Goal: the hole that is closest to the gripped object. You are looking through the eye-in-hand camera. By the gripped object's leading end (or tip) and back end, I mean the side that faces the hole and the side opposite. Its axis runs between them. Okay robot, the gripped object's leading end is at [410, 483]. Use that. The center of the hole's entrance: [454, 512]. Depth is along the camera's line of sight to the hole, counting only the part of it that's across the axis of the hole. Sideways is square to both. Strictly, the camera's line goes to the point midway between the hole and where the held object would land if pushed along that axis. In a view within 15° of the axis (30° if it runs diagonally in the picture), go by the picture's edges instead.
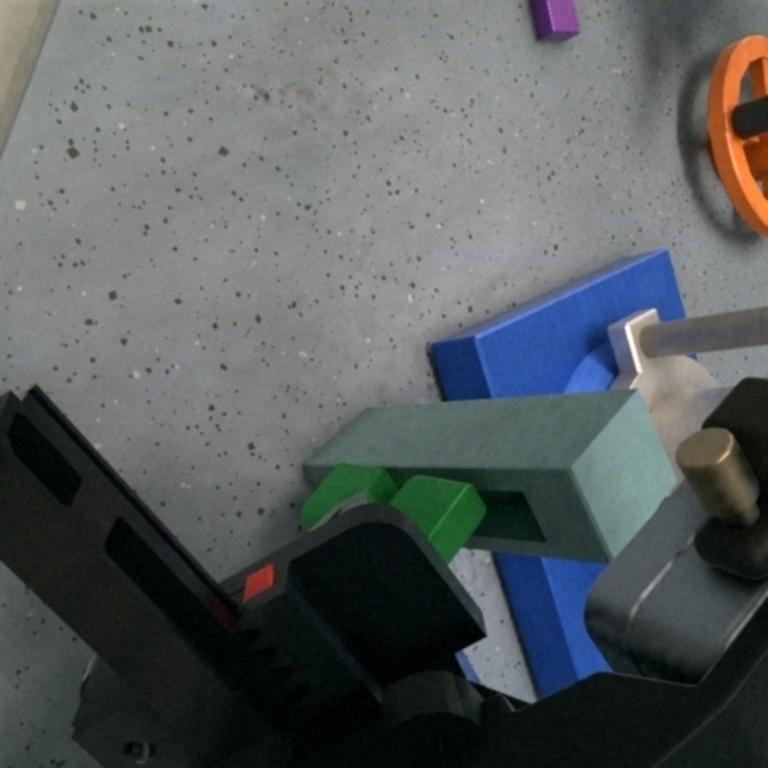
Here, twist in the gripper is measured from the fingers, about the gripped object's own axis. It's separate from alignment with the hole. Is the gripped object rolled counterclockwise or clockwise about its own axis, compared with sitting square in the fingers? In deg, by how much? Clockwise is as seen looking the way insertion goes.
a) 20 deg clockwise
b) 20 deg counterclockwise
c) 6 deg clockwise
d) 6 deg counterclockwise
c

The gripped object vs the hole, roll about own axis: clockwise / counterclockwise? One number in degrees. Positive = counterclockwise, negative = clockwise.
-6

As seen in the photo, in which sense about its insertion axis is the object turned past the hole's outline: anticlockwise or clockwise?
clockwise

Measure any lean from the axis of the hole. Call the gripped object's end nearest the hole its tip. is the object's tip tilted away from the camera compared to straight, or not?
no

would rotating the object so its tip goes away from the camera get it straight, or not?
yes

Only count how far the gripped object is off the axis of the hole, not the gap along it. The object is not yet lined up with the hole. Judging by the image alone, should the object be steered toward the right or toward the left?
Toward the right

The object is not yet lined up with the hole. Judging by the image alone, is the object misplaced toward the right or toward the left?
Toward the left

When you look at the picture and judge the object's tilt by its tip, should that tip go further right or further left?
The tip should go further right.

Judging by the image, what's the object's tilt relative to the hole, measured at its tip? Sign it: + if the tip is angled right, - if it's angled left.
-6°

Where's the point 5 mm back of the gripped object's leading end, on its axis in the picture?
[398, 497]

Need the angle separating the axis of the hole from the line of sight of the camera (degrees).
58 deg

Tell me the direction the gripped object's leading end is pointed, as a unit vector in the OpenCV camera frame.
[0.59, -0.66, 0.47]

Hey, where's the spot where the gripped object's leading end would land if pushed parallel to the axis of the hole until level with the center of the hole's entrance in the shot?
[416, 477]
